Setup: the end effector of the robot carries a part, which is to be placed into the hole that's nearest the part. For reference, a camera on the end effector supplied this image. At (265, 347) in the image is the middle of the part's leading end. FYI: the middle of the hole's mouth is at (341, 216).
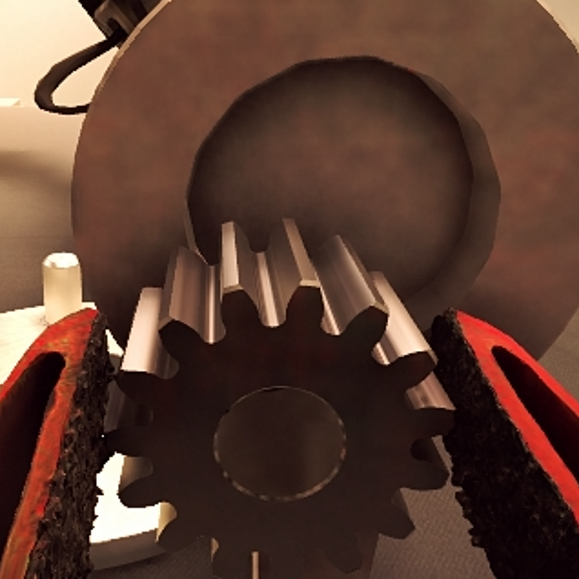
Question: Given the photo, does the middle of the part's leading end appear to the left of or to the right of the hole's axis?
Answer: left
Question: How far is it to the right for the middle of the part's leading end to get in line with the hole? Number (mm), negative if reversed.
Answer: +17.0
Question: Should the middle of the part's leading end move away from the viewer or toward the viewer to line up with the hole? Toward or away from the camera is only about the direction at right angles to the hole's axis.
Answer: toward
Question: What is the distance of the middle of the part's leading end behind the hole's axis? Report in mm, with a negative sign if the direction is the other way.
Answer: +15.6
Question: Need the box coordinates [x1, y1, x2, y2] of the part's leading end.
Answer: [128, 217, 400, 464]
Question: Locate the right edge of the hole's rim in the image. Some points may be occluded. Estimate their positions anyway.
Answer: (497, 168)
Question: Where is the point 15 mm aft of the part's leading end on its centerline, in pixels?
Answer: (273, 399)
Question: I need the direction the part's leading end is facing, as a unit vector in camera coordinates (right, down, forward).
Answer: [0.01, -0.28, 0.96]
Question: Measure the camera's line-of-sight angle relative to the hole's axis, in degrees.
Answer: 19
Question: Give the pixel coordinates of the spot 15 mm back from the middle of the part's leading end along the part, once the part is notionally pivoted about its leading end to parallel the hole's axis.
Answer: (272, 399)
